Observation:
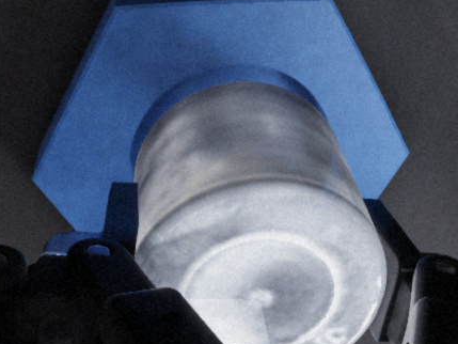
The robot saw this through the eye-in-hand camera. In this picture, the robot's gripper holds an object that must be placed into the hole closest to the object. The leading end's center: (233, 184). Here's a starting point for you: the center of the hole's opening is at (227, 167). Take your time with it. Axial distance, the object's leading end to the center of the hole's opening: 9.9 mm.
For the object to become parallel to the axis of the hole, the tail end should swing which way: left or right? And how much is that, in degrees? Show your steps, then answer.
Leading end at (233, 184)
50 mm back along its center line: (252, 304)
If it were straight, that would be at (265, 300)
The difference has a component of 14.4 px left
At about 4.58 px/mm, that's 14.4 / 4.58 = 3.1 mm
Its tail end leans asin(3.1 / 50) = 4° that way, so its leading end points right
So: right, 4°
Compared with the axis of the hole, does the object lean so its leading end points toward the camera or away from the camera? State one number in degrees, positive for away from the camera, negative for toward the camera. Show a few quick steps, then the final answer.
Leading end at (233, 184)
50 mm back along its center line: (252, 304)
If it were straight, that would be at (265, 300)
The difference has a component of 1.3 px away from the camera
At about 3.36 px/mm, that's 1.3 / 3.36 = 0.4 mm
Its tail end leans asin(0.4 / 50) = 0° that way
So: 0
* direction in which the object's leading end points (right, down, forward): [0.01, -0.49, 0.87]
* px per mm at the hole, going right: 3.4
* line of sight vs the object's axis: 32°
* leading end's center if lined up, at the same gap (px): (232, 184)
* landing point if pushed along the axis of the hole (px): (228, 167)
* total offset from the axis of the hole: 0.4 mm
